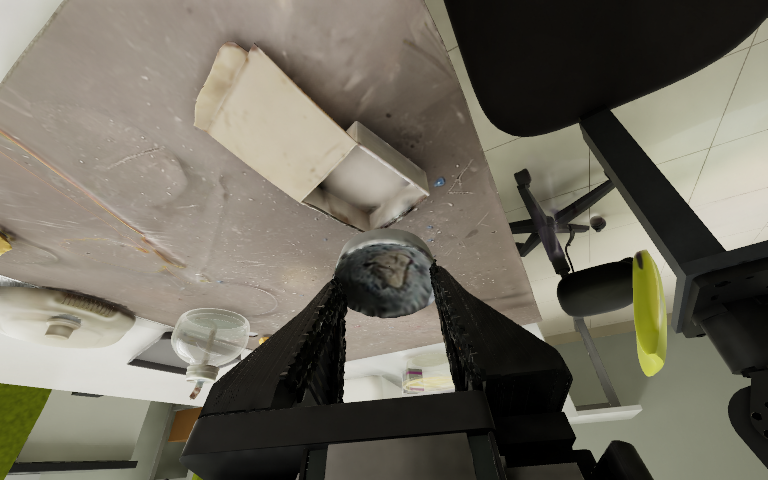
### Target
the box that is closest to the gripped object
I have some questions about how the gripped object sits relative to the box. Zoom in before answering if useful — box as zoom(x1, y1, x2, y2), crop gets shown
zoom(280, 70, 530, 320)
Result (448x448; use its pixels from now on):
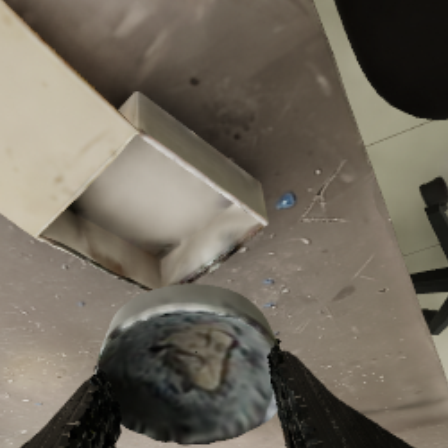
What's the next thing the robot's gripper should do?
Tilt the gripped object's tail end 19 degrees to the far side, pivoting on its leading end. Shift the gripped object 10.7 mm left and 8.0 mm to the near side. Then slide it straight in.
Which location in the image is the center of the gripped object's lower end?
(192, 349)
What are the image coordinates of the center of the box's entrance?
(151, 229)
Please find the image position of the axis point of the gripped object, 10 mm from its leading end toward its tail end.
(193, 373)
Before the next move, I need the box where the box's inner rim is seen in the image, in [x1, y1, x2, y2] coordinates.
[36, 134, 266, 296]
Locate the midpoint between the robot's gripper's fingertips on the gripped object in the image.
(192, 375)
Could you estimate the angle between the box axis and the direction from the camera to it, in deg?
47 degrees
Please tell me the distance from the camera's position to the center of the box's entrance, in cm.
17.8 cm
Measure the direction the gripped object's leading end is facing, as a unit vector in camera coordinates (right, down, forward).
[-0.02, -0.59, 0.81]
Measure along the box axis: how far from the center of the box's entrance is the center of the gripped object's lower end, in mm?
39.5 mm
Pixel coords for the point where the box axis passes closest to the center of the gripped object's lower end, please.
(153, 336)
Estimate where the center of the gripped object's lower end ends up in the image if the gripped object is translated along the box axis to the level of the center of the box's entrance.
(185, 244)
